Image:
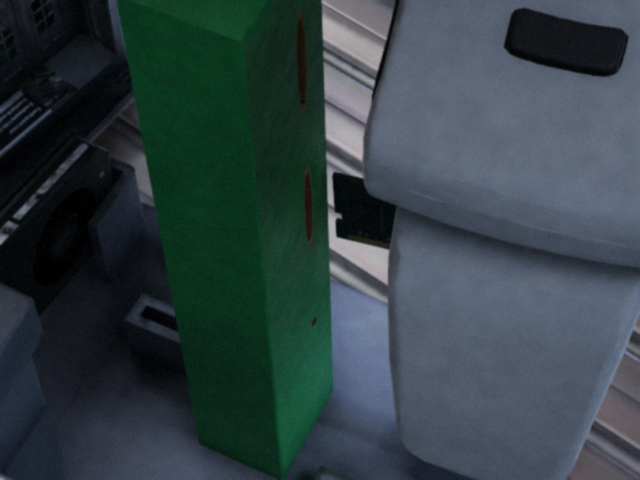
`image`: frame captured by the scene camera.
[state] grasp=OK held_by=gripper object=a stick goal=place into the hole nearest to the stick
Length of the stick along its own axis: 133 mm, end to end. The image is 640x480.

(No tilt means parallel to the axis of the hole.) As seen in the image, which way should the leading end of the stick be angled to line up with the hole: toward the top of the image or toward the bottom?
top
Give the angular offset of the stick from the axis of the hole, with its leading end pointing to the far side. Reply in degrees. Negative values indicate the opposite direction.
-2
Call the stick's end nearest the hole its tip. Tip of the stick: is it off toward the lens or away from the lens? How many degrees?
Toward the lens, 2°
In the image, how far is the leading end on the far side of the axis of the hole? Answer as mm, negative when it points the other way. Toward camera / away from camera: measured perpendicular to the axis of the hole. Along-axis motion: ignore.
14.5
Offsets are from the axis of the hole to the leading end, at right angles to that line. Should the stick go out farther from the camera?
No
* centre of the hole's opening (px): (308, 207)
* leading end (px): (334, 205)
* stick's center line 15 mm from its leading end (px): (384, 217)
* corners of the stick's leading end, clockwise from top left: (333, 172), (337, 232), (336, 236), (331, 176)
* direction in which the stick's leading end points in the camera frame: [-0.95, -0.24, 0.22]
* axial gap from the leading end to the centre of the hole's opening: 3.0 mm
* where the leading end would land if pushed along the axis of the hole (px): (325, 201)
